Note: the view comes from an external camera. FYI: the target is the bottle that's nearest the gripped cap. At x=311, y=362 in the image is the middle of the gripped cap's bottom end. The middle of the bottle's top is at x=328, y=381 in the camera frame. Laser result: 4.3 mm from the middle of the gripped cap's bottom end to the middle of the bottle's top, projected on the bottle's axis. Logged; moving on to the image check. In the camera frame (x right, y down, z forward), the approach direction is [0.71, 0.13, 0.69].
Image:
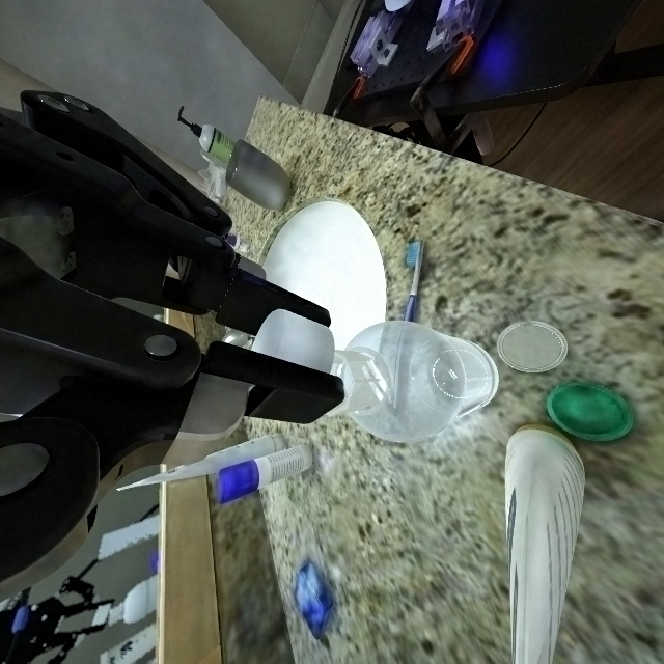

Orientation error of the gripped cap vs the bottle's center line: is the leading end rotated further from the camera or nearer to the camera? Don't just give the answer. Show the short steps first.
If it were straight, the gripped cap would be seen about 51° from end-on
It's seen about 62° from end-on
Its tail end leans 62 - 51 = 11° further from the camera, so its leading end points nearer to the camera
So: nearer
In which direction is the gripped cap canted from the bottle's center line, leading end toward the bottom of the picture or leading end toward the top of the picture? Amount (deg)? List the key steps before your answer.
Leading end at x=311, y=362
10 mm back along its center line: x=286, y=354
If it were straight, that would be at x=288, y=361
The difference has a component of 6.9 px toward the top of the picture
At about 2.96 px/mm, that's 6.9 / 2.96 = 2.3 mm
Its tail end leans asin(2.3 / 10) = 13° that way, so its leading end points toward the bottom of the picture
So: 13° down
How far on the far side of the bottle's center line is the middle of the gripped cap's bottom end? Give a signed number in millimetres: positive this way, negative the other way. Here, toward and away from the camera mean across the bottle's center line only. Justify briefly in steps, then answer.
Leading end at x=311, y=362, bottle at x=328, y=381
Gap along the axis ≈ 4.3 mm
Pushed straight on, it lands at x=319, y=362
Its miss has a component of 9.1 px further from the camera
Scale that way ≈ 1.84 px/mm
Offset = 9.1 / 1.84 = 4.9 mm
So: 4.9
